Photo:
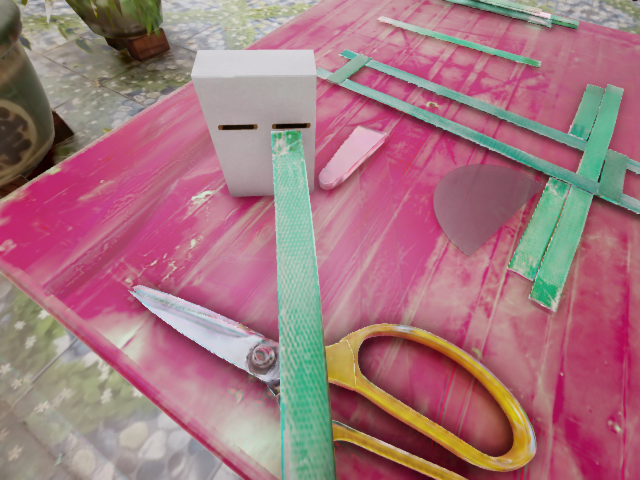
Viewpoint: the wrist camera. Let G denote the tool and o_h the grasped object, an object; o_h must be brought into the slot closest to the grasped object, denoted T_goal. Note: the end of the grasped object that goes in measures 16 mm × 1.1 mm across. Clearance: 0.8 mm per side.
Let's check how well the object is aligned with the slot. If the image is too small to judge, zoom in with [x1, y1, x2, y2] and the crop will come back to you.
[240, 80, 380, 220]
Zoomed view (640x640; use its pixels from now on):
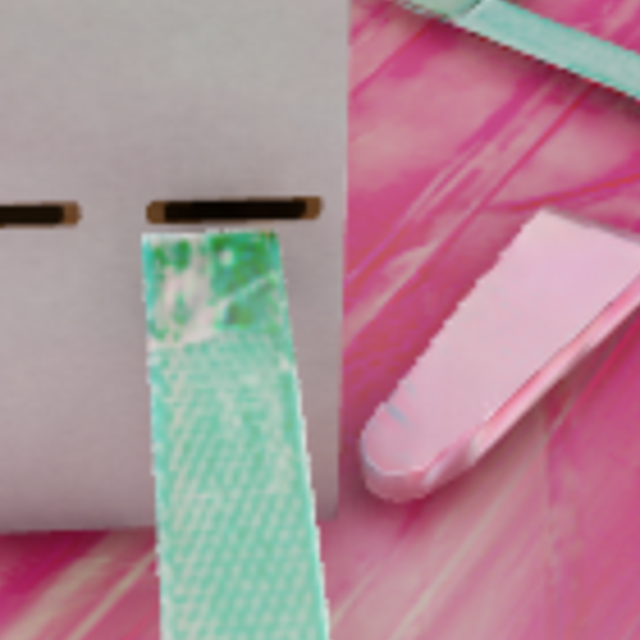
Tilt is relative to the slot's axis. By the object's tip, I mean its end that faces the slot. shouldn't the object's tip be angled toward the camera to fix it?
no
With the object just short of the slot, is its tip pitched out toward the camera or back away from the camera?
Out toward the camera
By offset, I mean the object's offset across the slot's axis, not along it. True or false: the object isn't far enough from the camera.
True
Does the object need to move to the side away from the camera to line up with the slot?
Yes
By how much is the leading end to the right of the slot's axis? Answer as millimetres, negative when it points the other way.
-3.0
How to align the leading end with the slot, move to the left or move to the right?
right
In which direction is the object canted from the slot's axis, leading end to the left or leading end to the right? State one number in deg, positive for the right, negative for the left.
-1
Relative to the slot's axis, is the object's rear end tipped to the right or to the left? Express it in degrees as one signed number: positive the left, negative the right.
-1
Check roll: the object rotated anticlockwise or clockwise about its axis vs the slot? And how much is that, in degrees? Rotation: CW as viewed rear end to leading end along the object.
anticlockwise, 2°
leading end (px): (209, 235)
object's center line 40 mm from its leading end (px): (224, 511)
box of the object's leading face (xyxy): [143, 228, 275, 242]
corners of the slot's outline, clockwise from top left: (161, 202), (306, 199), (306, 218), (163, 222)
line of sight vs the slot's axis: 36°
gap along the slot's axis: 12.5 mm
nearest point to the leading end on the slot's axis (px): (238, 277)
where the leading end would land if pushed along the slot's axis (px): (207, 167)
